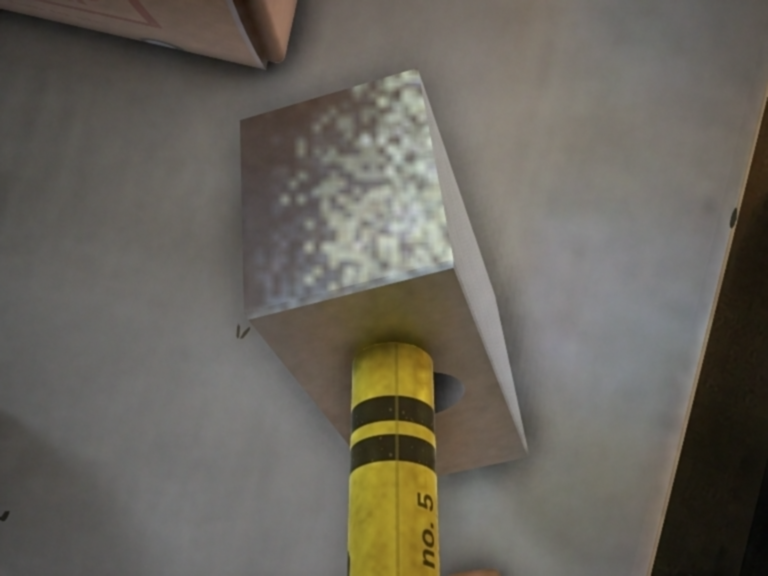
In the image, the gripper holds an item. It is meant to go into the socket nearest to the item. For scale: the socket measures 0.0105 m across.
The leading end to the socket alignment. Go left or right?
right
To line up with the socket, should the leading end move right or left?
right
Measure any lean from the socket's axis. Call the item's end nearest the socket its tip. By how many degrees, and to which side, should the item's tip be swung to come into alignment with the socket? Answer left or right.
6 degrees, left
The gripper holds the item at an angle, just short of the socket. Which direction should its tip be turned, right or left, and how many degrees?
Left, 6 degrees
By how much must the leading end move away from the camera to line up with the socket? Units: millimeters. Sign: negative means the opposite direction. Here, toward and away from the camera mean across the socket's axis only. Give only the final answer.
9.3
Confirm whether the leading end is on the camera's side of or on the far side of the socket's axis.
camera's side
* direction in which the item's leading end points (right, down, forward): [0.00, -0.82, 0.57]
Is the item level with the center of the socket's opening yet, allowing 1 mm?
yes
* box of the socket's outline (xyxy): [370, 372, 464, 417]
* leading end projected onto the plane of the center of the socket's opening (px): (392, 356)
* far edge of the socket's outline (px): (420, 416)
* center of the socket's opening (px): (417, 395)
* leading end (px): (392, 361)
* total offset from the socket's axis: 9.5 mm
